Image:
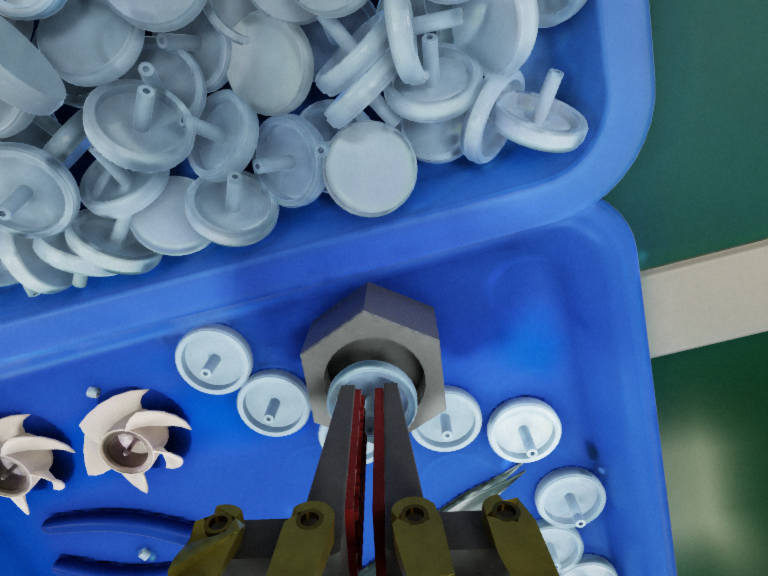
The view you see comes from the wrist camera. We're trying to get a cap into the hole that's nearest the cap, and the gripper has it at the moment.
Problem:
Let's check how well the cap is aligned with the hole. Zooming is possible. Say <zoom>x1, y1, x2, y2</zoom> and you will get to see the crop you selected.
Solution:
<zoom>270, 260, 470, 460</zoom>
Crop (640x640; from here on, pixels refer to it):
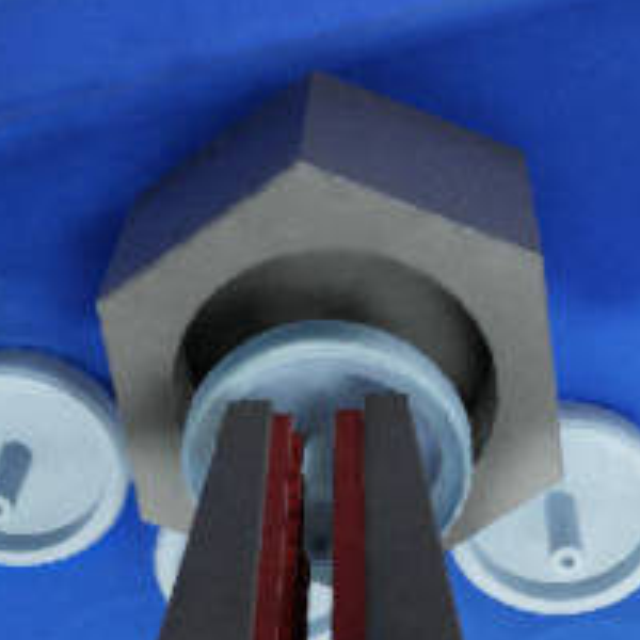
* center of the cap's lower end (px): (329, 435)
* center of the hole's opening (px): (334, 395)
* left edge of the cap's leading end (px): (193, 424)
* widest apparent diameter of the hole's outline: 327 px
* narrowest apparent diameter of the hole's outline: 283 px
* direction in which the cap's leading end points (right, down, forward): [0.03, -0.40, 0.92]
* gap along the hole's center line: 4 mm
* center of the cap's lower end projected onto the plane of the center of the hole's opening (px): (330, 416)

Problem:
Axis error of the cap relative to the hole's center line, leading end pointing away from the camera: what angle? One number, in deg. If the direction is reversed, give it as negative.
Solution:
-3

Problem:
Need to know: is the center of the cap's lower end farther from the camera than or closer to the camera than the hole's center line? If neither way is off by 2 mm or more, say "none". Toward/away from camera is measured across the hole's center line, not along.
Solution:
farther

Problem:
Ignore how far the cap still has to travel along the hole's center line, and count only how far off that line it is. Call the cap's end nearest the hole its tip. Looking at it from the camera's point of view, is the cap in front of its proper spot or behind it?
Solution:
behind
